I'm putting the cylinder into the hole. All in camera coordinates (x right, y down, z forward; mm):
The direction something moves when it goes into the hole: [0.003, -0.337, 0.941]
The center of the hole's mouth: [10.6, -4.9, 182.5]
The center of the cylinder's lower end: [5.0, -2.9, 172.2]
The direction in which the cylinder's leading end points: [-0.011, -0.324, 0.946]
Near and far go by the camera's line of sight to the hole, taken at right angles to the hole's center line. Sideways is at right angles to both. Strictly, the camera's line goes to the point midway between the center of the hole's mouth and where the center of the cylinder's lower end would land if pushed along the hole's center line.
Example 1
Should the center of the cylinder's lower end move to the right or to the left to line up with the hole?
Right
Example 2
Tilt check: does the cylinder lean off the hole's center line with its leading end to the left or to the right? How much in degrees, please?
1° left
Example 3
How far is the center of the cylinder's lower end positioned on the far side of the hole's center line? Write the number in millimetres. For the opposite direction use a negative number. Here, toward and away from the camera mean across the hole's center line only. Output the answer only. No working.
-2
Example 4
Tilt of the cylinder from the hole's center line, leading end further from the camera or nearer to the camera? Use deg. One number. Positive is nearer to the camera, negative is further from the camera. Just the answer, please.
-1
